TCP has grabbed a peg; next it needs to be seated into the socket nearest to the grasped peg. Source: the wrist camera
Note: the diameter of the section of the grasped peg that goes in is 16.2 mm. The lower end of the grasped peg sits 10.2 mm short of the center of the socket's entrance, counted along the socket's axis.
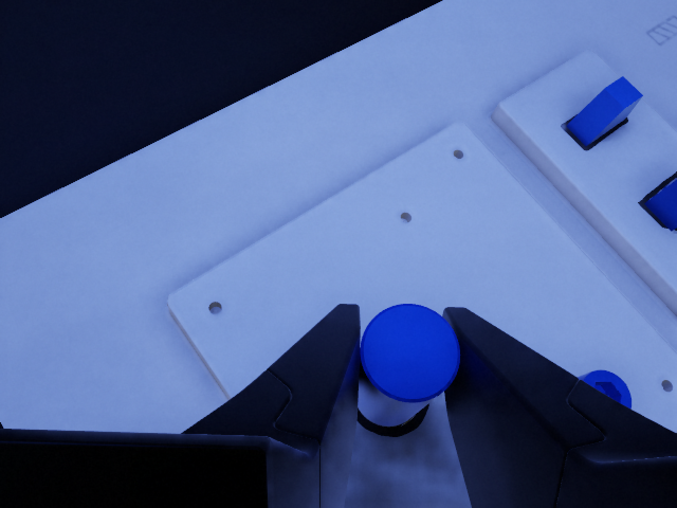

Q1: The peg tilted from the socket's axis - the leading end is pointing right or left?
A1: right

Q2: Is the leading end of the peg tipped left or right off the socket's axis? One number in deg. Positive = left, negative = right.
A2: -9

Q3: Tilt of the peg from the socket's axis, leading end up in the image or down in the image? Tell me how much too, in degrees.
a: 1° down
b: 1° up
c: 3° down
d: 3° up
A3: d

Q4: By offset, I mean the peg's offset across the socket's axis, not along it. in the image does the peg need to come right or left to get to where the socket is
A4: right

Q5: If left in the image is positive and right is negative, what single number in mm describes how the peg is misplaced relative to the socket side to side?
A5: +2.9 mm

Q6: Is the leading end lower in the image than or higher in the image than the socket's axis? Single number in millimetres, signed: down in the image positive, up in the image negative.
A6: 1.5
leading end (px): [387, 392]
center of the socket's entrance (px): [389, 393]
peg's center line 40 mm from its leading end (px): [403, 361]
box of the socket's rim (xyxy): [356, 360, 420, 427]
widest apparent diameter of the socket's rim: 68 px
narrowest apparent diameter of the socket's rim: 62 px
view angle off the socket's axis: 17°
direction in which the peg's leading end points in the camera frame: [0.01, 0.36, 0.93]
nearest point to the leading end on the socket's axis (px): [398, 386]
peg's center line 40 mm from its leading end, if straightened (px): [437, 352]
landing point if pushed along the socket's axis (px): [378, 399]
